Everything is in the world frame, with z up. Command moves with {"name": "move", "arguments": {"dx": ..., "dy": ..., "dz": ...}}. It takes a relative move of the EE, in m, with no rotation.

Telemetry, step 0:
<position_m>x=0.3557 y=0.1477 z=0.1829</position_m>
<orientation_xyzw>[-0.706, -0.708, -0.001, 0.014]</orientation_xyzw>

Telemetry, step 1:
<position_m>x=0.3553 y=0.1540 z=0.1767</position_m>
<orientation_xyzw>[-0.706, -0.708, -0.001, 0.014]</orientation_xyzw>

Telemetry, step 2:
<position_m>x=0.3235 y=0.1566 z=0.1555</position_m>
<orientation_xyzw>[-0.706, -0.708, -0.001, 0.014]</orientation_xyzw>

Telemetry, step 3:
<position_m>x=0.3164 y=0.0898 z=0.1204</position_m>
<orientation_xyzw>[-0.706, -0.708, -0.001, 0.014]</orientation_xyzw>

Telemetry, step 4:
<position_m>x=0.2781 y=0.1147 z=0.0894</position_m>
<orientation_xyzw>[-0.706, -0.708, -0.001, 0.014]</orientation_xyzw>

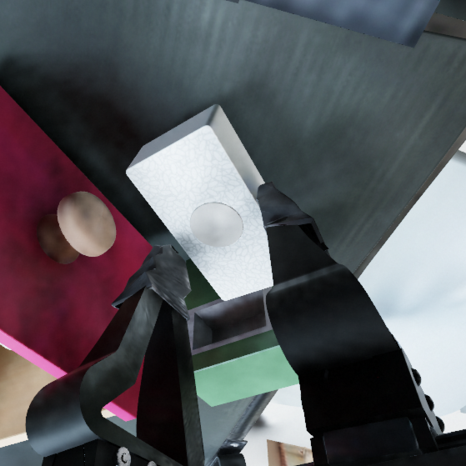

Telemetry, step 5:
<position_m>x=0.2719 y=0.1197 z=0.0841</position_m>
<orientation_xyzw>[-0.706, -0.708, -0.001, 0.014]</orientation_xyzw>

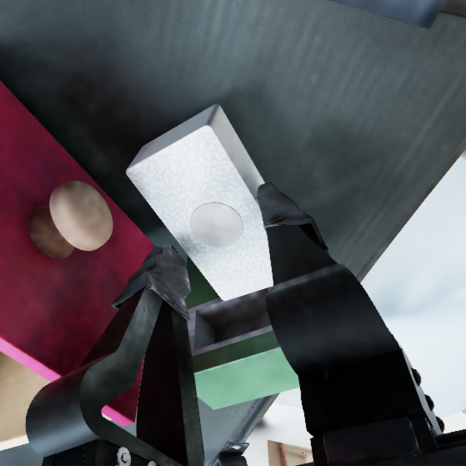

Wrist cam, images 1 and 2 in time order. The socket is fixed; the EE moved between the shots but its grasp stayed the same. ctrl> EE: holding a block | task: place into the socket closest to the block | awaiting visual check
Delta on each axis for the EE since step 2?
x=-0.0516 y=-0.0369 z=-0.0714
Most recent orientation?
[-0.706, -0.708, -0.001, 0.014]
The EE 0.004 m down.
{"name": "move", "arguments": {"dx": 0.0000, "dy": 0.0000, "dz": -0.0040}}
